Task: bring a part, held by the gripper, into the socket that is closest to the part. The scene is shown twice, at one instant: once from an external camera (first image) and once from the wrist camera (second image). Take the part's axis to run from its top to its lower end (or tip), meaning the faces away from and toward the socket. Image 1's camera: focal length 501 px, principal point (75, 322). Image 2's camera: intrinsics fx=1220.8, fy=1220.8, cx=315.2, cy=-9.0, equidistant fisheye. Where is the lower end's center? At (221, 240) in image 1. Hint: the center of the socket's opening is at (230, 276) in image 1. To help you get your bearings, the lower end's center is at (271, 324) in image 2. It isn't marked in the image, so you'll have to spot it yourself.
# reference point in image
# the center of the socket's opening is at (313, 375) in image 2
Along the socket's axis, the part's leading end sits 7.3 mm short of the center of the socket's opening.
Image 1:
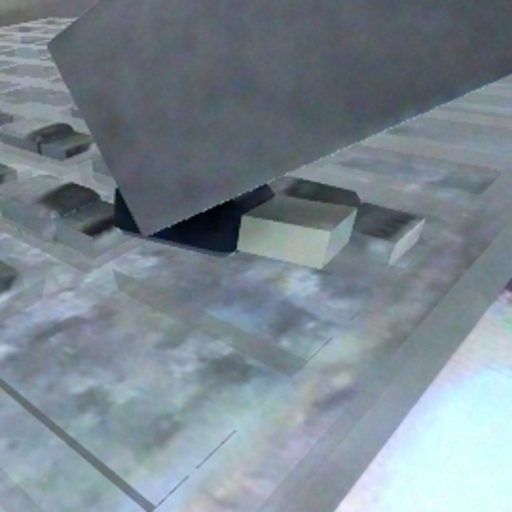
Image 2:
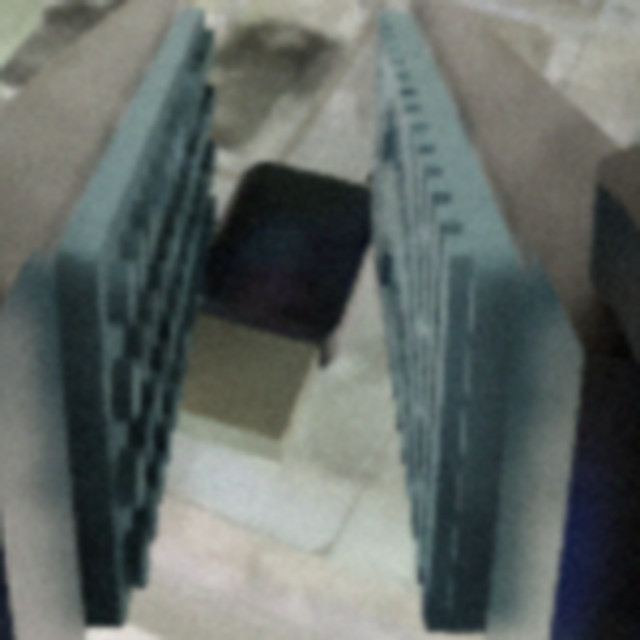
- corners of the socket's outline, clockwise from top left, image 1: (103, 264), (180, 221), (379, 290), (307, 360)
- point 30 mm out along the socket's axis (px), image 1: (257, 52)
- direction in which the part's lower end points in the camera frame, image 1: [0.00, 0.88, 0.48]
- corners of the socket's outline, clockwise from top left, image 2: (306, 222), (473, 270), (322, 558), (141, 482)
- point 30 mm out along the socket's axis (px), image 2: (251, 178)
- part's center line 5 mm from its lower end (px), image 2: (270, 294)
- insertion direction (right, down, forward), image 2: [0.17, 0.76, 0.63]
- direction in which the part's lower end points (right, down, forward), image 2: [-0.01, 0.75, 0.66]
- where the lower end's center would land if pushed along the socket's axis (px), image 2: (286, 365)
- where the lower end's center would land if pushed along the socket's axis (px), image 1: (217, 284)
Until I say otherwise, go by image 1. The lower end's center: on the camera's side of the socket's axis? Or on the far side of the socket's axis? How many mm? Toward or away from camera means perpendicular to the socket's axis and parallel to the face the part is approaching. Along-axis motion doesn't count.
camera's side, 3 mm
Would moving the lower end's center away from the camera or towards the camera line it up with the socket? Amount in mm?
away, 3 mm
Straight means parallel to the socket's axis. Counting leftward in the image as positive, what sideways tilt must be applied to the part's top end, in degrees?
2°
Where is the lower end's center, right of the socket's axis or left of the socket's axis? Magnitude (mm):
left, 2 mm
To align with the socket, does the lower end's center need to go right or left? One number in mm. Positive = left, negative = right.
-2
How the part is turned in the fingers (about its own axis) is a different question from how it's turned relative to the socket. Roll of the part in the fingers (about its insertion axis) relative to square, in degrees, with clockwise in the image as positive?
18°
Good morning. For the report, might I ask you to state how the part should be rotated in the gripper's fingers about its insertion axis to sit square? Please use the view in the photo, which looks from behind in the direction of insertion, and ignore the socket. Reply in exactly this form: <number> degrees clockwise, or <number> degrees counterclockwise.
18 degrees counterclockwise
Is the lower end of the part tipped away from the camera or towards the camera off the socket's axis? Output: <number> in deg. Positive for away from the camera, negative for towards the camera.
-10
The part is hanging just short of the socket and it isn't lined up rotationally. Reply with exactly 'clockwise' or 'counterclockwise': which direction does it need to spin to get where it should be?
clockwise
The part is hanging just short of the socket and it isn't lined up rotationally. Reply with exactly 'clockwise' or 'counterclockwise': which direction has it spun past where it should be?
counterclockwise
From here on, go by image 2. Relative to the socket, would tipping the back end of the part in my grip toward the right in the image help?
No
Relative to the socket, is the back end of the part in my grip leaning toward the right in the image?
Yes
